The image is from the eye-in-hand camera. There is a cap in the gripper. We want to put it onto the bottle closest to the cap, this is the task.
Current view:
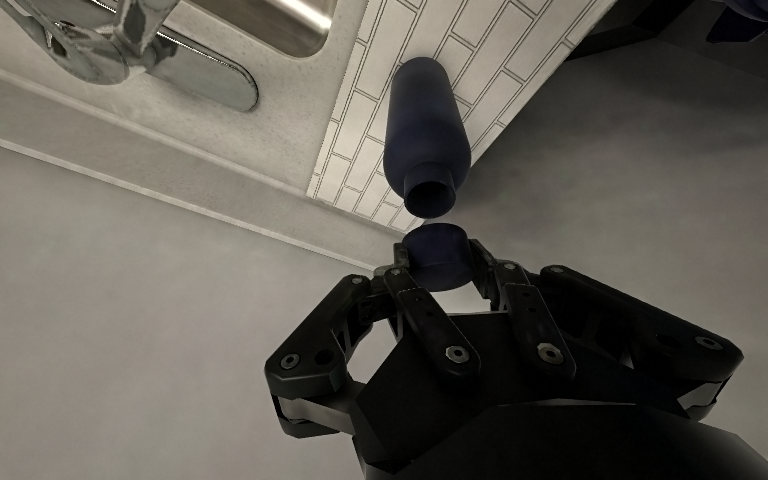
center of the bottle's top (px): [429, 200]
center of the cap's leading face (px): [433, 241]
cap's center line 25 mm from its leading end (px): [439, 276]
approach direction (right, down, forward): [0.06, -0.75, 0.66]
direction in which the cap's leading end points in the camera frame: [-0.04, -0.84, 0.54]
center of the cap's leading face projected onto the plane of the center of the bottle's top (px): [430, 208]

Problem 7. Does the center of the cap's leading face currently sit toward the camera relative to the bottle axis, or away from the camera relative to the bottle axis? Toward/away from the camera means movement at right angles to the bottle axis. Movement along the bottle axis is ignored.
away

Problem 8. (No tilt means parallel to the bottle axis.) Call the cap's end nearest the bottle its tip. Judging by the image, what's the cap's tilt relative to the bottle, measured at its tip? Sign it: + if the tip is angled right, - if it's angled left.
-3°

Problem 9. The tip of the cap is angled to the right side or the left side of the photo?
It is angled to the left side.

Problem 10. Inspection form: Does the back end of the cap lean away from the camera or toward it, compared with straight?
The back end leans 10° away from the camera.
